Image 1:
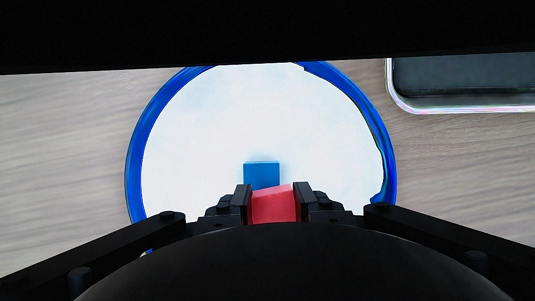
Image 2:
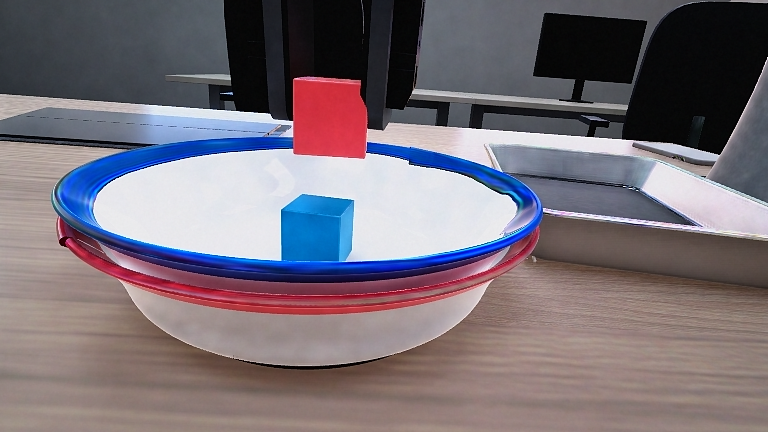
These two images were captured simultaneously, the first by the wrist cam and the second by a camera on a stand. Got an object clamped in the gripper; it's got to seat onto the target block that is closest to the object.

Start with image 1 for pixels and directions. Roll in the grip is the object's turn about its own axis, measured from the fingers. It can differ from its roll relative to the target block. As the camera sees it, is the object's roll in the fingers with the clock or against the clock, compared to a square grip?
against the clock
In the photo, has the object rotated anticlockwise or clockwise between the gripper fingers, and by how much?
It has rotated 9° anticlockwise between the fingers.
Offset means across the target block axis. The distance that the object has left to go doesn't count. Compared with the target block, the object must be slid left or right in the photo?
Left
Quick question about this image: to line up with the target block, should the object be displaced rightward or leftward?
It should be displaced leftward.
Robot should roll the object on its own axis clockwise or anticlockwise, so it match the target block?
clockwise
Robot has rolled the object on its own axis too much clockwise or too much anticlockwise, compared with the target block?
anticlockwise
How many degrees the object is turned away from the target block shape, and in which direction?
10° counterclockwise
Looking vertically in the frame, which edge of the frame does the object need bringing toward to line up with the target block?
The top edge
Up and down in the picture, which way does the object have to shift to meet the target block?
Up
